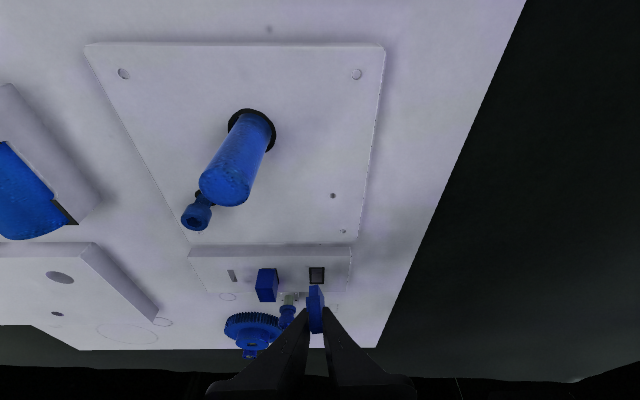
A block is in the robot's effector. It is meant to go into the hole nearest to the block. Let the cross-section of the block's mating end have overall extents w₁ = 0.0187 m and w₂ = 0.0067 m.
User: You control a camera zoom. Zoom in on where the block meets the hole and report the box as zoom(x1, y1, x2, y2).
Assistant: zoom(260, 230, 380, 350)
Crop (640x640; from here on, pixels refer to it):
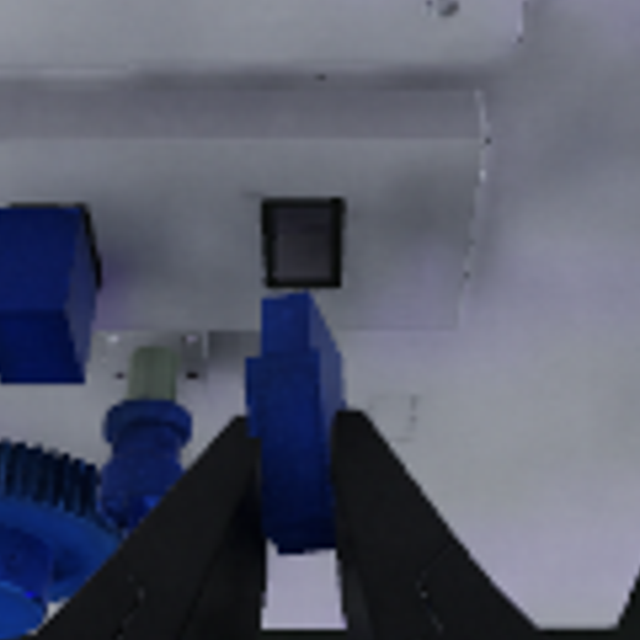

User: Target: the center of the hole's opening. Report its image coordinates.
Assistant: (303, 246)

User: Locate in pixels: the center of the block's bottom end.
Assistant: (304, 330)

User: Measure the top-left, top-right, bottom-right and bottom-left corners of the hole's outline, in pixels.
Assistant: (272, 205), (333, 205), (332, 284), (274, 284)

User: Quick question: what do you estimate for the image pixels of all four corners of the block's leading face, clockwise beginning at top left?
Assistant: (261, 297), (310, 290), (343, 360), (298, 366)

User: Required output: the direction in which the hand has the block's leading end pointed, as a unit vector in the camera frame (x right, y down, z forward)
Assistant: [-0.01, -0.64, 0.77]

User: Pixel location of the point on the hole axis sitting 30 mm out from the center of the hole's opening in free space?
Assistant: (302, 458)

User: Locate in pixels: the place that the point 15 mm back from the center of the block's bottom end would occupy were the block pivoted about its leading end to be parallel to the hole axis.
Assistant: (303, 442)

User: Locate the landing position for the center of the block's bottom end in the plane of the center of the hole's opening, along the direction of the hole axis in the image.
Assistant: (304, 235)

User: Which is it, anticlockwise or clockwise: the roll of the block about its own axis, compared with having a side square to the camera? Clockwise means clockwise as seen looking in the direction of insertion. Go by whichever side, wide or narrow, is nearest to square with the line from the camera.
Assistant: anticlockwise

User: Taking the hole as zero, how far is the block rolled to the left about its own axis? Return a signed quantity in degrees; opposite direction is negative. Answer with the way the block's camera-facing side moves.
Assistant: 15

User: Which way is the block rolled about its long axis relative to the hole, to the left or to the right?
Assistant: left
